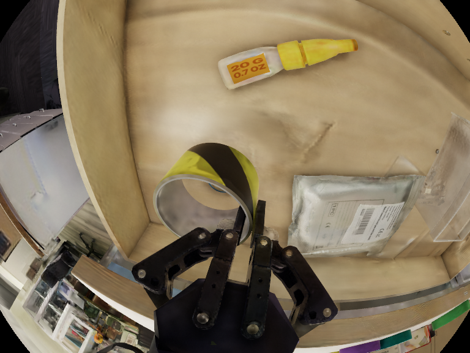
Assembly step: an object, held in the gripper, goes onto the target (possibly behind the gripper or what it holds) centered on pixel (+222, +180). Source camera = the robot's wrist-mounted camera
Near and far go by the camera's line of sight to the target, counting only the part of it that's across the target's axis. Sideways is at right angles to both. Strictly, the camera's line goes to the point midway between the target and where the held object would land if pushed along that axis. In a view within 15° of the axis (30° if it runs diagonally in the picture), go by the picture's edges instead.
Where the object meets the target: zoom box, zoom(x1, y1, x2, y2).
zoom(180, 130, 290, 240)
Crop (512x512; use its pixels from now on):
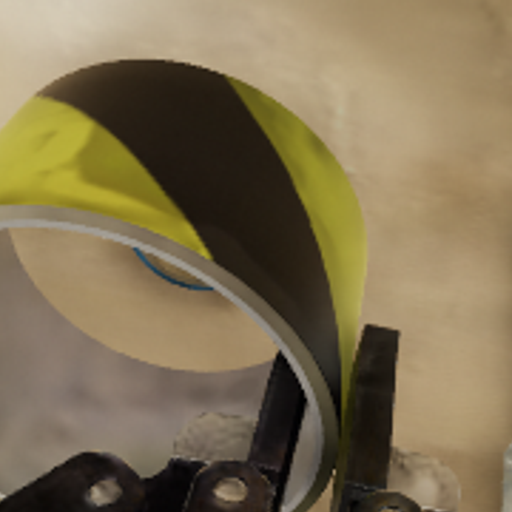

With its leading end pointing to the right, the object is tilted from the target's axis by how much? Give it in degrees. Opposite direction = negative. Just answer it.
0

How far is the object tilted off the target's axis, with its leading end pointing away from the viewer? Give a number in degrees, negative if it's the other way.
0

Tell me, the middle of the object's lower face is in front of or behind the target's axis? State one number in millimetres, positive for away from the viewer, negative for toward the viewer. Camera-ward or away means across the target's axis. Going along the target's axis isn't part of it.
-3

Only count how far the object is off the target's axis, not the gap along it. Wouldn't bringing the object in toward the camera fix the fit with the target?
No

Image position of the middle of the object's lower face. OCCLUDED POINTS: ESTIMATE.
(169, 240)

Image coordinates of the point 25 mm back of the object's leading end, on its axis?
(135, 313)

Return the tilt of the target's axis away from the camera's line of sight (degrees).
37

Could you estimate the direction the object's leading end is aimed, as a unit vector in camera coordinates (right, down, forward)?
[0.18, -0.55, 0.81]

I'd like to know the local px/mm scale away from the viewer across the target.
3.4

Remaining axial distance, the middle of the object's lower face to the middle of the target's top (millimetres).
11 mm

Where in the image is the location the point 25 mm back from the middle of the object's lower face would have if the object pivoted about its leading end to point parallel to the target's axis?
(136, 312)

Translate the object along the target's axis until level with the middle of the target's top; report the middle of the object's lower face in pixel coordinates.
(181, 214)

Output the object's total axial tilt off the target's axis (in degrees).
1
